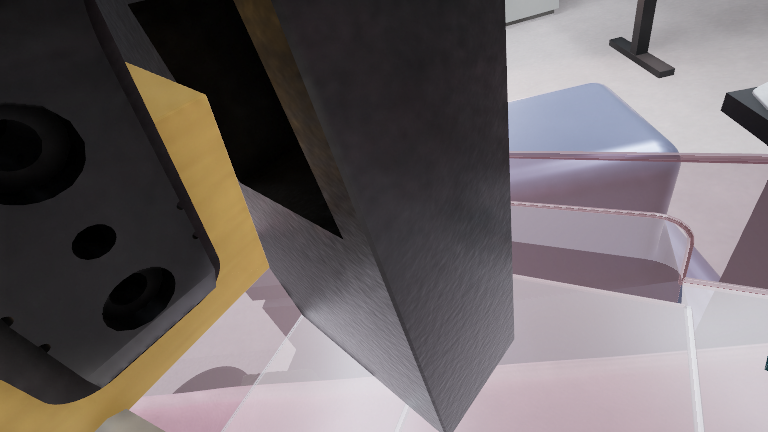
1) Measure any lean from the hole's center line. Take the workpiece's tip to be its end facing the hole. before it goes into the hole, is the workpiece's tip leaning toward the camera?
no
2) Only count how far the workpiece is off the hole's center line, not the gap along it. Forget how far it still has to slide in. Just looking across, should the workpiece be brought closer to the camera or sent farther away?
closer
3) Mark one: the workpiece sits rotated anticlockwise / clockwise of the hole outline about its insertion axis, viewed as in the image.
clockwise
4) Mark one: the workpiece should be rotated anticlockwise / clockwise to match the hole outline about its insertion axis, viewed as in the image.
anticlockwise
